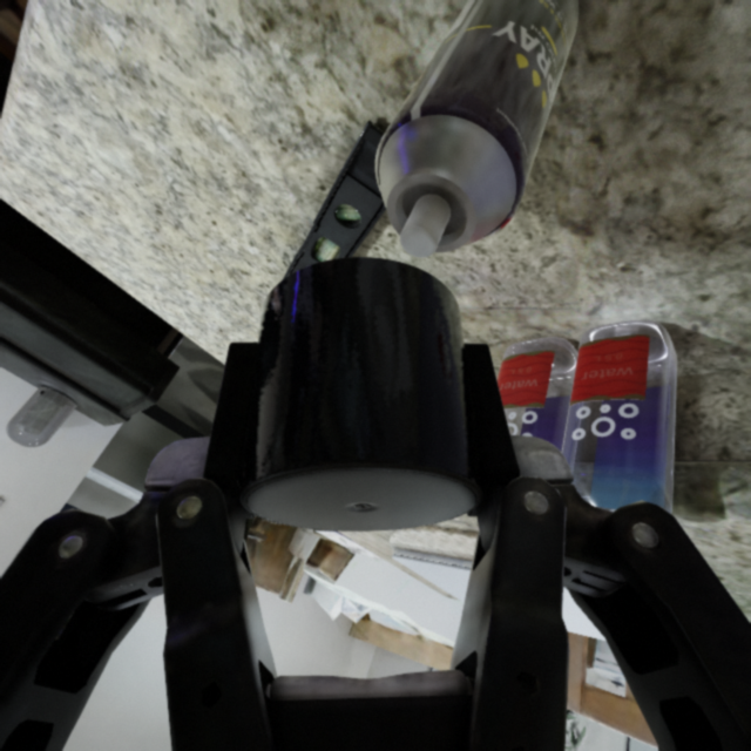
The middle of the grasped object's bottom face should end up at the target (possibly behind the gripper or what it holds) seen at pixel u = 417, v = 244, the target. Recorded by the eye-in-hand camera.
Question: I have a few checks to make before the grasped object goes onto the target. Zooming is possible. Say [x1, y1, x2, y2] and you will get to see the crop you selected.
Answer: [210, 210, 540, 540]
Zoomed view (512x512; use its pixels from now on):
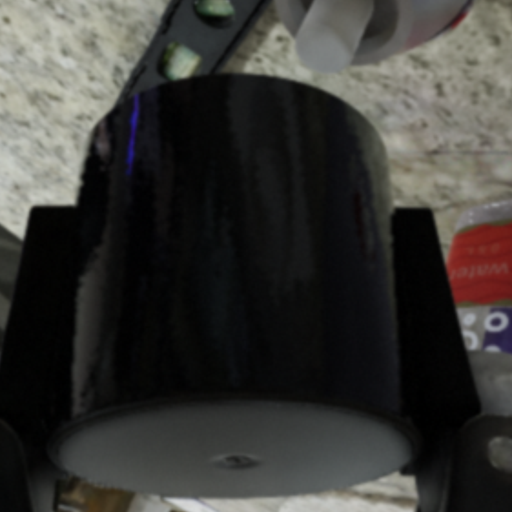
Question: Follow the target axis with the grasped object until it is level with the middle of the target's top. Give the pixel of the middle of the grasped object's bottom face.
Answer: (303, 37)
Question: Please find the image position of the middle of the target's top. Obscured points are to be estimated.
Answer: (321, 53)
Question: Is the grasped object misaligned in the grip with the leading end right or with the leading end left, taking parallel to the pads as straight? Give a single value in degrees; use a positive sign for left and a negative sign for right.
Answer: -1
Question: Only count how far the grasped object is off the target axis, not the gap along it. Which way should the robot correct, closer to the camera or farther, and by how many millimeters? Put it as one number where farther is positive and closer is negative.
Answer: +1.7 mm
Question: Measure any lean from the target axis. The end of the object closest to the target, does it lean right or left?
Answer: It leans left.
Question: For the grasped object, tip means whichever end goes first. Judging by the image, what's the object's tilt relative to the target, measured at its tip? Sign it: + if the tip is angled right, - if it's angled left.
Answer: -21°
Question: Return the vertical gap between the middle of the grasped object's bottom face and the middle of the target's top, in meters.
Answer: 0.0378 m
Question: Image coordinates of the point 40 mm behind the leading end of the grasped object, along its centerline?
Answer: (236, 408)
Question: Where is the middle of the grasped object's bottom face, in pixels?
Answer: (235, 181)
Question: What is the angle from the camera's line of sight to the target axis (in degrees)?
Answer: 44 degrees
